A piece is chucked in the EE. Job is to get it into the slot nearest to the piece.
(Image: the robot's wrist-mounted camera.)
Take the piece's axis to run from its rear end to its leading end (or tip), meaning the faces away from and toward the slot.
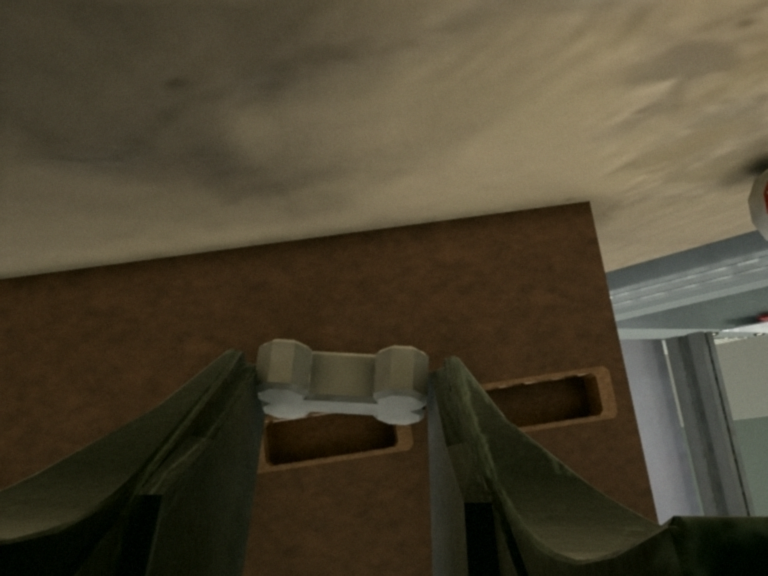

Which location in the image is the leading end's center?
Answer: (344, 399)

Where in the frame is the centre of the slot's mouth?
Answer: (330, 434)

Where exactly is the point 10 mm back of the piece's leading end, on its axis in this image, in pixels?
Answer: (342, 380)

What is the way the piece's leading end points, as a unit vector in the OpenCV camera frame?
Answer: [-0.02, 0.49, 0.87]

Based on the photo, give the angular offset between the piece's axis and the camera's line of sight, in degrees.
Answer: 21°

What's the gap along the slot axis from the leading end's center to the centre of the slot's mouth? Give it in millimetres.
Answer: Unclear when looking along the axis: probably 25 to 45 mm. A look from the side would settle it.

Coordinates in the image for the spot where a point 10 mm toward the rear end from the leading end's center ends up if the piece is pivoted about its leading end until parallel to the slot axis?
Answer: (343, 396)

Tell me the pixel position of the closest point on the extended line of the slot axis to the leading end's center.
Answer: (326, 431)

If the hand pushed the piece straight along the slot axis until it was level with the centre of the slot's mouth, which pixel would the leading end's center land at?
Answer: (344, 408)

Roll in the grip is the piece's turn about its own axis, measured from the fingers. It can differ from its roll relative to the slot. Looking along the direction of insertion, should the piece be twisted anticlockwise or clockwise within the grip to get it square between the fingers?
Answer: anticlockwise

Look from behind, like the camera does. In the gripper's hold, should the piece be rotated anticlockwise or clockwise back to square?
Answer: It should be rotated anticlockwise by 2 degrees.

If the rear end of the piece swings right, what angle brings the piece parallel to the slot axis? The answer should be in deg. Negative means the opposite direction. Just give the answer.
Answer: 1

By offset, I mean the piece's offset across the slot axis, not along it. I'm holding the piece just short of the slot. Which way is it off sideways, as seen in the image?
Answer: Right.

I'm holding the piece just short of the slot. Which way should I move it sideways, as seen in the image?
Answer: Left.

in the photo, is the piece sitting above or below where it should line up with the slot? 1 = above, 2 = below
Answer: 1

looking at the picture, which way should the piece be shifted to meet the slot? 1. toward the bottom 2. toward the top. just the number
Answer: 1

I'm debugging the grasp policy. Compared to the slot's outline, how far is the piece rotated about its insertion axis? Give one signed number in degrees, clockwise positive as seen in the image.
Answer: 12°

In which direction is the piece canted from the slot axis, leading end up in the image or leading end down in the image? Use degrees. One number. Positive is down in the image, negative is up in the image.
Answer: 18

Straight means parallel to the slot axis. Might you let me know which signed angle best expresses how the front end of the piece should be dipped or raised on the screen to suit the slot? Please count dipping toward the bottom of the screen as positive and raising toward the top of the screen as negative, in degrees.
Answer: -18°
